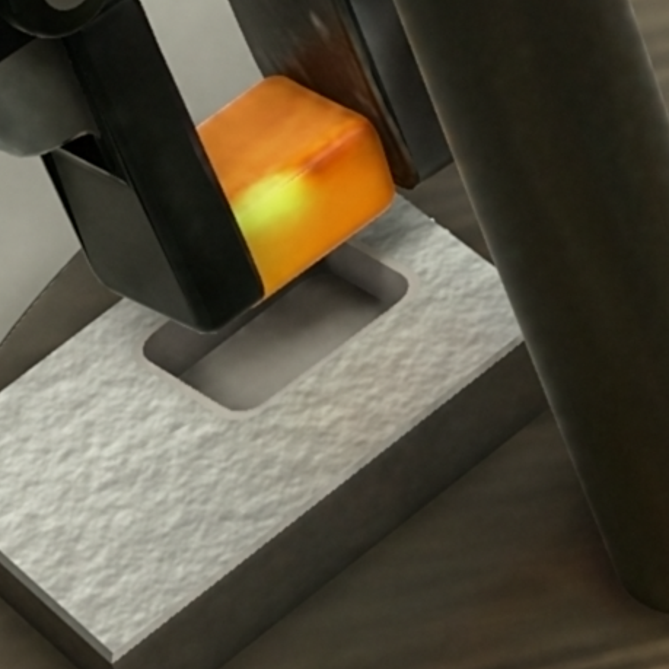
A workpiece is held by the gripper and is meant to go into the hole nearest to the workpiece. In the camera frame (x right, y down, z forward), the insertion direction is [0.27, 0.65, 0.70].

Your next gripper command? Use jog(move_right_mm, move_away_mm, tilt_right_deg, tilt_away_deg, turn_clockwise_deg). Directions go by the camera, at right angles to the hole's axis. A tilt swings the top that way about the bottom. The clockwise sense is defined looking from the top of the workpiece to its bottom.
jog(-3.3, -2.6, 1, -3, 0)
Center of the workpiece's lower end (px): [277, 238]
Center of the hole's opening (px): [274, 317]
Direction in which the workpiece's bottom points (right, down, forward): [0.30, 0.69, 0.66]
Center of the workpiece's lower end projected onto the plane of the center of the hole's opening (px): [297, 287]
